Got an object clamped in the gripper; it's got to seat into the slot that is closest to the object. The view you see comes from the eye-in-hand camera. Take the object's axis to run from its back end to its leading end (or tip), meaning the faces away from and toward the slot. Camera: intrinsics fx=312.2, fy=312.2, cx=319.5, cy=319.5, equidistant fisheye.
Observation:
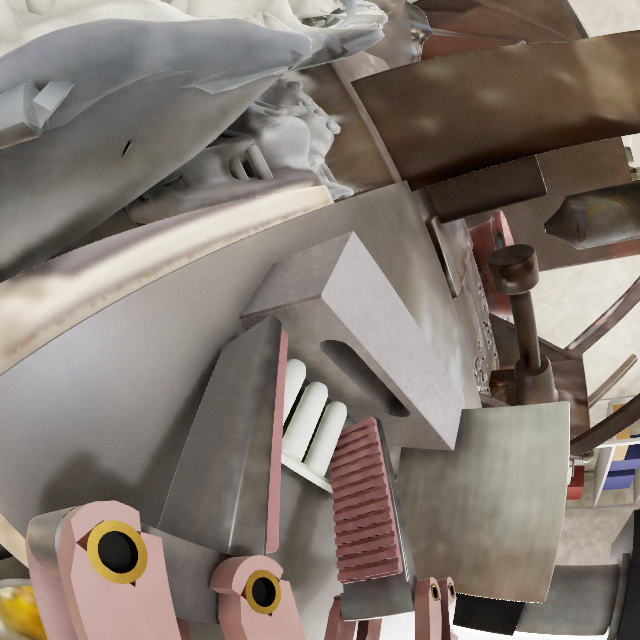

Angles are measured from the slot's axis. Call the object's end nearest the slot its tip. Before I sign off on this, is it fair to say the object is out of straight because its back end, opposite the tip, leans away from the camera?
No
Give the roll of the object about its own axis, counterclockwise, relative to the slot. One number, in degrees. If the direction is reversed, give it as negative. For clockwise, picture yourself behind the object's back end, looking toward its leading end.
0
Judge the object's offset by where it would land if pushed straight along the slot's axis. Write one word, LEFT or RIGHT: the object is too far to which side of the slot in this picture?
LEFT
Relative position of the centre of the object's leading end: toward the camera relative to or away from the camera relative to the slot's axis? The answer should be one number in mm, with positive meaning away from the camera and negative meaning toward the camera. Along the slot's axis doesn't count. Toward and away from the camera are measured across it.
6.0
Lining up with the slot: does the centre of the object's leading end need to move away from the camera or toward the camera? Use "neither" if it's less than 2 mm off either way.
toward
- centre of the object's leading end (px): [308, 375]
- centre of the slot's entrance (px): [370, 384]
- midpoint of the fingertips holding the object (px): [311, 389]
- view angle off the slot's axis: 65 degrees
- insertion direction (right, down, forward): [0.36, -0.76, 0.54]
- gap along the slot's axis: 2.4 mm
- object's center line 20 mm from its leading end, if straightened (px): [285, 426]
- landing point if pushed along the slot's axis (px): [311, 369]
